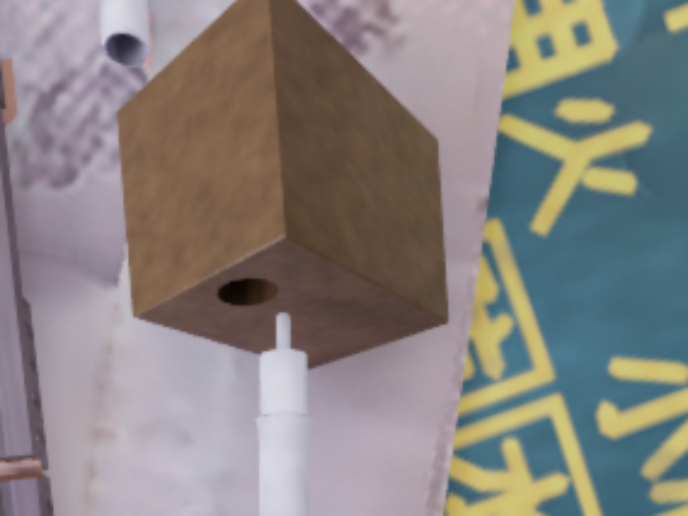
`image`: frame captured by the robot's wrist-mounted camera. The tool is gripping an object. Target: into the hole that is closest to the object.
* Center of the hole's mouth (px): [247, 292]
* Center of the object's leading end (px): [283, 312]
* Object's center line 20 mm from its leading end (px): [283, 413]
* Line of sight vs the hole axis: 66.7°
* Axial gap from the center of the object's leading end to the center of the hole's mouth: 3.7 mm
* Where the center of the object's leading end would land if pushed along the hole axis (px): [281, 293]
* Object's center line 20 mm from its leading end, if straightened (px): [289, 411]
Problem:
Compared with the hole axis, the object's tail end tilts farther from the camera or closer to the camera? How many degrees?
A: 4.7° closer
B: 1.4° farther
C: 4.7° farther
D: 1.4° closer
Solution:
C
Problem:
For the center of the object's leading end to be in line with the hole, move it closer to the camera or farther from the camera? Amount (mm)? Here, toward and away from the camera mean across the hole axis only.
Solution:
1.8 mm closer
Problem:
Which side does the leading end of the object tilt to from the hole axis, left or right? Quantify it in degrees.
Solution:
3.7° right
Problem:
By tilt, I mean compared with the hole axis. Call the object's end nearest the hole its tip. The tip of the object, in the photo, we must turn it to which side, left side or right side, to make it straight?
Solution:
left
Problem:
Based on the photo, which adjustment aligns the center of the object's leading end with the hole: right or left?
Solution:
Left
